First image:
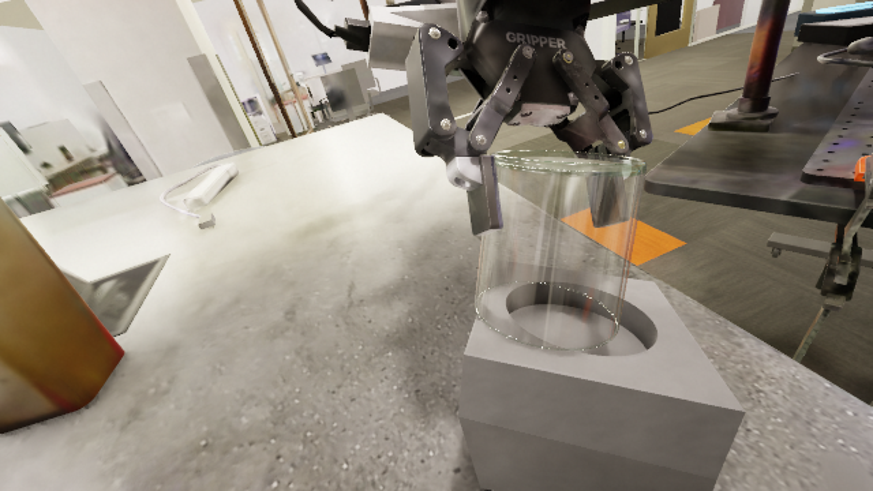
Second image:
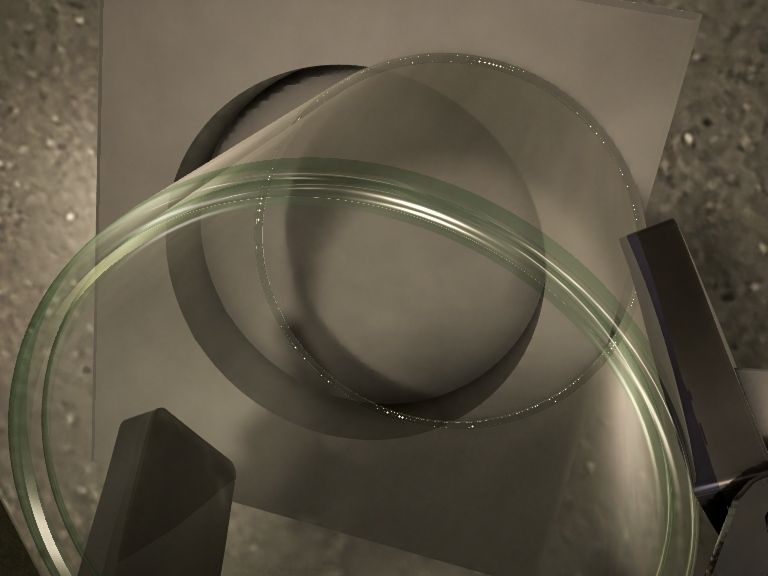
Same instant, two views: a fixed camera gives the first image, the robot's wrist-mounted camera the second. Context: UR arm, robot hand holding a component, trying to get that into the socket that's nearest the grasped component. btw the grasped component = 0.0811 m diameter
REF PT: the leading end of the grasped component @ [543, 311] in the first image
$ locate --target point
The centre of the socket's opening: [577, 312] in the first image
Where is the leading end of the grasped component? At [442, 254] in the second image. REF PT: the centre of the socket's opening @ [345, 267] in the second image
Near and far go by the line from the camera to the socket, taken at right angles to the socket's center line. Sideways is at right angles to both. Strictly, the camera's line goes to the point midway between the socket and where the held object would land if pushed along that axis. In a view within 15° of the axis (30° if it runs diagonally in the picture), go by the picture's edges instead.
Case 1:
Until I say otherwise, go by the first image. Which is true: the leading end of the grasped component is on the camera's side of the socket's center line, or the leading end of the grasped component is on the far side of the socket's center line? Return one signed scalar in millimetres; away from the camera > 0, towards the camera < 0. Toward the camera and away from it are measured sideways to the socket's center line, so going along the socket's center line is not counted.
-10.5

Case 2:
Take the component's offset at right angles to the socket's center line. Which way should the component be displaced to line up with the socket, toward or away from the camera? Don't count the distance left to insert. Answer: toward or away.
away

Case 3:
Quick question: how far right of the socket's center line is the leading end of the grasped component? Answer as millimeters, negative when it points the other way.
-18.9

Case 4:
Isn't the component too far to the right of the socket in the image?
No

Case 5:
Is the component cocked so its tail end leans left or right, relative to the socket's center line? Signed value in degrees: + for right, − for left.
-1

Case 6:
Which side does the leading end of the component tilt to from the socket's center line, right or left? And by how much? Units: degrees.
1° right

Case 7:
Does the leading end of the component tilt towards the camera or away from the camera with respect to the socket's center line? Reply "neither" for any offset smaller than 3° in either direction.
neither
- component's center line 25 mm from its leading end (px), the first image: [548, 272]
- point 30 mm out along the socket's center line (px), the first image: [586, 266]
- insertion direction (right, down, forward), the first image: [-0.05, 0.94, 0.34]
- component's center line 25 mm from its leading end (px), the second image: [422, 298]
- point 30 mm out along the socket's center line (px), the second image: [300, 319]
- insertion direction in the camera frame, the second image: [0.23, -0.34, 0.91]
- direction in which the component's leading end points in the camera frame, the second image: [0.21, -0.35, 0.91]
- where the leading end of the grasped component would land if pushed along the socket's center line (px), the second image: [442, 253]
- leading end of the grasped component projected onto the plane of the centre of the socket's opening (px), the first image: [542, 312]
